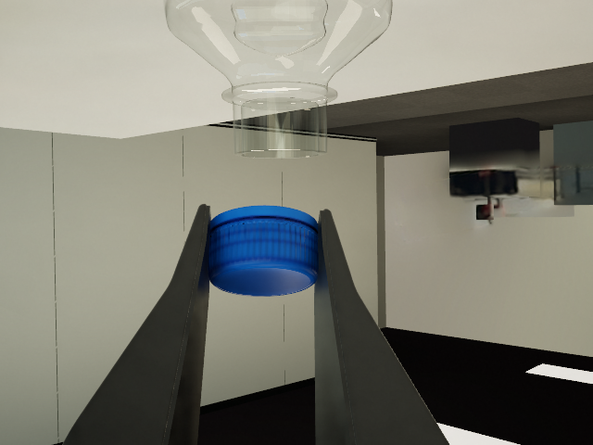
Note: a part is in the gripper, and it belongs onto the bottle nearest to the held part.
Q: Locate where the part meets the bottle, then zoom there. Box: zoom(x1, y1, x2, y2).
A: zoom(200, 100, 430, 330)
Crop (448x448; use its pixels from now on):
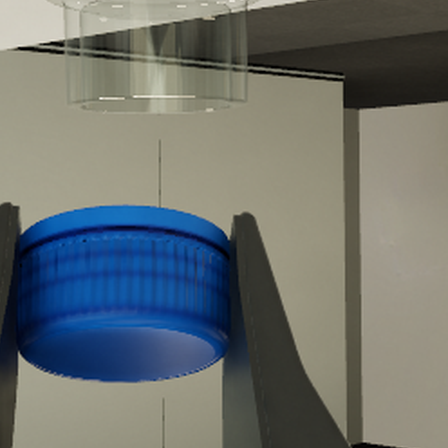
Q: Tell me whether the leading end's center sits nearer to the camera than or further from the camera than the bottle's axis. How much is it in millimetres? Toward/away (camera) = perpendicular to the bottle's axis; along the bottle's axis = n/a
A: Can't tell exactly from this view: probably between 2.0 mm nearer and 10.0 mm further. A closer look or another angle would help.
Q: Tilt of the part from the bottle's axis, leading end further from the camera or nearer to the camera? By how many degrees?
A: further, 24 degrees
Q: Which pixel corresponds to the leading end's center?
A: (123, 249)
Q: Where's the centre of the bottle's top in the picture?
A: (156, 106)
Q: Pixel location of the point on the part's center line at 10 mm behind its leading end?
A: (124, 312)
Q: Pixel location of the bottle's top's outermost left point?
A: (64, 107)
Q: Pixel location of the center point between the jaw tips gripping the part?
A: (132, 234)
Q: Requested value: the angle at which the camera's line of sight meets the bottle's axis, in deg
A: 85 degrees
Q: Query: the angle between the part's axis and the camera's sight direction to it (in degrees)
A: 68 degrees
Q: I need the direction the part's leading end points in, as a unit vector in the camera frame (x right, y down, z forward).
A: [-0.03, -0.92, 0.39]
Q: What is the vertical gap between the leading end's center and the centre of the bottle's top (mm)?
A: 20.8 mm
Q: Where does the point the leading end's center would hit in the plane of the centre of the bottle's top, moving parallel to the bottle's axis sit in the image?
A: (121, 109)
